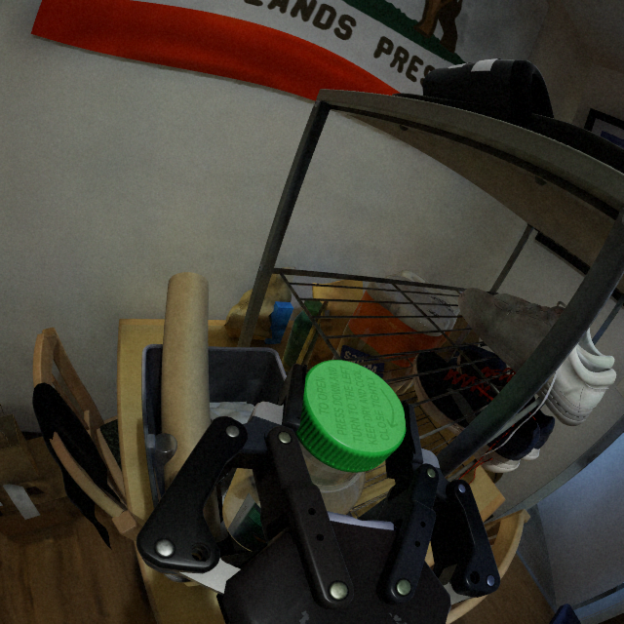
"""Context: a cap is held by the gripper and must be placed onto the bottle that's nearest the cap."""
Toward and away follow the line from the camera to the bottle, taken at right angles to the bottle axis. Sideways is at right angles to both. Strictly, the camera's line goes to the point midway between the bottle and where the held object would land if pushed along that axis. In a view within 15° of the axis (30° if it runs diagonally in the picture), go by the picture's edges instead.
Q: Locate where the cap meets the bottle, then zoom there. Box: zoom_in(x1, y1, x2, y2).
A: zoom_in(240, 330, 420, 510)
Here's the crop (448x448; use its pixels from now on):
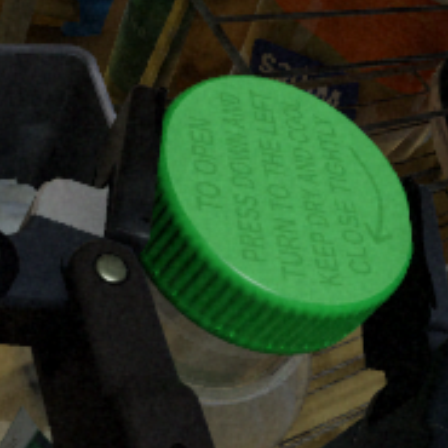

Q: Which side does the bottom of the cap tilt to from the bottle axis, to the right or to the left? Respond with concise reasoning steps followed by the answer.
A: Bottom at [255, 227]
10 mm back along its center line: [278, 201]
If it were straight, that would be at [276, 199]
The difference has a component of 3.3 px to the right
At about 4.97 px/mm, that's 3.3 / 4.97 = 0.7 mm
Its back end leans asin(0.7 / 10) = 4° that way, so its bottom points to the left
So: left

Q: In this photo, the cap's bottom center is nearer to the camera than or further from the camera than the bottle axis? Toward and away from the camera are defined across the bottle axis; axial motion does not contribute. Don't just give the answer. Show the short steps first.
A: Bottom at [255, 227], bottle at [232, 253]
Gap along the axis ≈ 8.3 mm
Pushed straight on, it lands at [239, 249]
Its miss has a component of 7.4 px further from the camera
Scale that way ≈ 3.46 px/mm
Offset = 7.4 / 3.46 = 2.1 mm
So: further

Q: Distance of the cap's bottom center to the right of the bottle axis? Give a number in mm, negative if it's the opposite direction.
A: 0.7
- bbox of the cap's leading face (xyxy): [120, 118, 375, 356]
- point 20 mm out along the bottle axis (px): [272, 198]
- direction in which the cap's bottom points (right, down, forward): [-0.40, 0.75, 0.52]
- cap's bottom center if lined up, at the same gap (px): [248, 231]
